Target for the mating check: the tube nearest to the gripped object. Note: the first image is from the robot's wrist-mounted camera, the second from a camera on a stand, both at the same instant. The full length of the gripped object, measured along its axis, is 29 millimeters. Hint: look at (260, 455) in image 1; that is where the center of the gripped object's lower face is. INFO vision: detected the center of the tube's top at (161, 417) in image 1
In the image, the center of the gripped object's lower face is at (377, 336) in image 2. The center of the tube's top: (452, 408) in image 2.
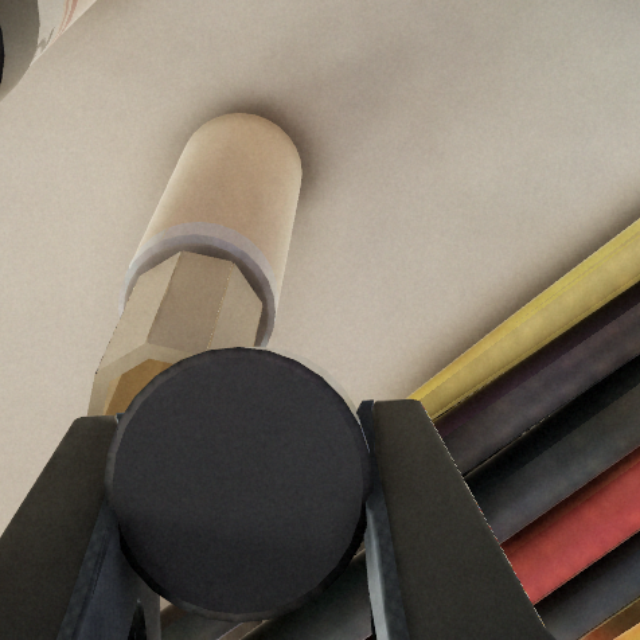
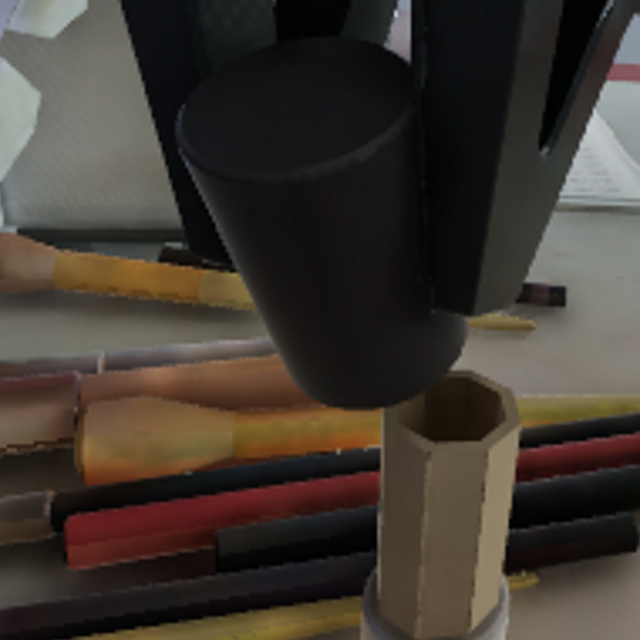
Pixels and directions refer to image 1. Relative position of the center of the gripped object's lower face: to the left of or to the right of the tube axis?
Right

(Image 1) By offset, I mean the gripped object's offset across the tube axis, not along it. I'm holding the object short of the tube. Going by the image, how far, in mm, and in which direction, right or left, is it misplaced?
9.3 mm, right

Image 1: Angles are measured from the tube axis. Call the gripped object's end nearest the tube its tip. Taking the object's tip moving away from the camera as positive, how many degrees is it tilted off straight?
22°

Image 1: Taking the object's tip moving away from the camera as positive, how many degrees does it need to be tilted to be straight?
-22°

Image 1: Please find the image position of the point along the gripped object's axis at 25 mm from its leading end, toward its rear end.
(241, 479)

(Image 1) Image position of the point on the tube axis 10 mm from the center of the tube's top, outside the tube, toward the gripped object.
(144, 468)

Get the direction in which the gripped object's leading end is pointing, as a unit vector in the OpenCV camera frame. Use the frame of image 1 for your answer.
[0.07, 0.14, 0.99]

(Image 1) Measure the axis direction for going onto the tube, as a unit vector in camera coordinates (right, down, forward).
[0.10, -0.25, 0.96]

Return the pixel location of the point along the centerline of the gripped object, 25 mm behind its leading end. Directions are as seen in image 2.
(313, 139)

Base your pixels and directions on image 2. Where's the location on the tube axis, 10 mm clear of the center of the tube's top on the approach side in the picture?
(459, 322)

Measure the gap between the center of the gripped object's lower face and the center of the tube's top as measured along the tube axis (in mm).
4.8 mm

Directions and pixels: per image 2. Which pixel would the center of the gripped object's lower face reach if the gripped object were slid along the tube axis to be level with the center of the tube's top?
(376, 375)

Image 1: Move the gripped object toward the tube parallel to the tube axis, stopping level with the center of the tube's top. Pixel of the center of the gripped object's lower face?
(264, 430)
